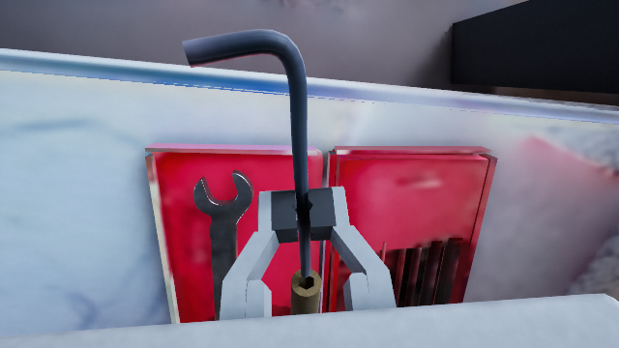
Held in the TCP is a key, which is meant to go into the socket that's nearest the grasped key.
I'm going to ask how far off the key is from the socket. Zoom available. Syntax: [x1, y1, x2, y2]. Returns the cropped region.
[230, 230, 330, 330]
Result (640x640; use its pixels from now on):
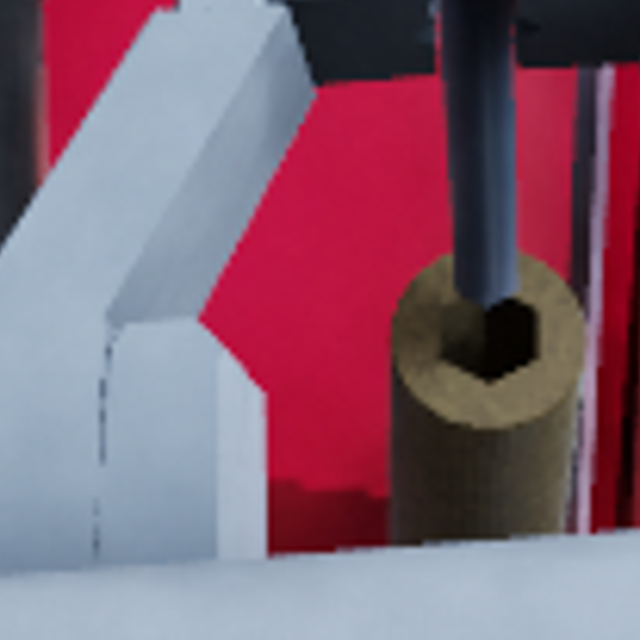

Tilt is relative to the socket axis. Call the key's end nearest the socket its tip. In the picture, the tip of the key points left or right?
right

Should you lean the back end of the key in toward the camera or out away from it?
away

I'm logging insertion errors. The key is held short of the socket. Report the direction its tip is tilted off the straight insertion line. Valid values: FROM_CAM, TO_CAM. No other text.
FROM_CAM

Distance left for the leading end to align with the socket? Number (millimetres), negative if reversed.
0

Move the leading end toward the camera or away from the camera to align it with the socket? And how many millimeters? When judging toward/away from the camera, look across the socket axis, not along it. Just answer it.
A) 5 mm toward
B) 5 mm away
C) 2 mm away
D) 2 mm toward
D

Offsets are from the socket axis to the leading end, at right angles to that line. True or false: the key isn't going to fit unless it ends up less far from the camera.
True
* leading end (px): [486, 275]
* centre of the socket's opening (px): [488, 333]
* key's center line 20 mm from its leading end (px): [478, 141]
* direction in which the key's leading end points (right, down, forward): [0.02, 0.75, 0.66]
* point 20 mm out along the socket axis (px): [496, 200]
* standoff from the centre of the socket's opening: 6 mm
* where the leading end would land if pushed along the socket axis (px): [484, 313]
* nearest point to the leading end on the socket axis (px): [490, 294]
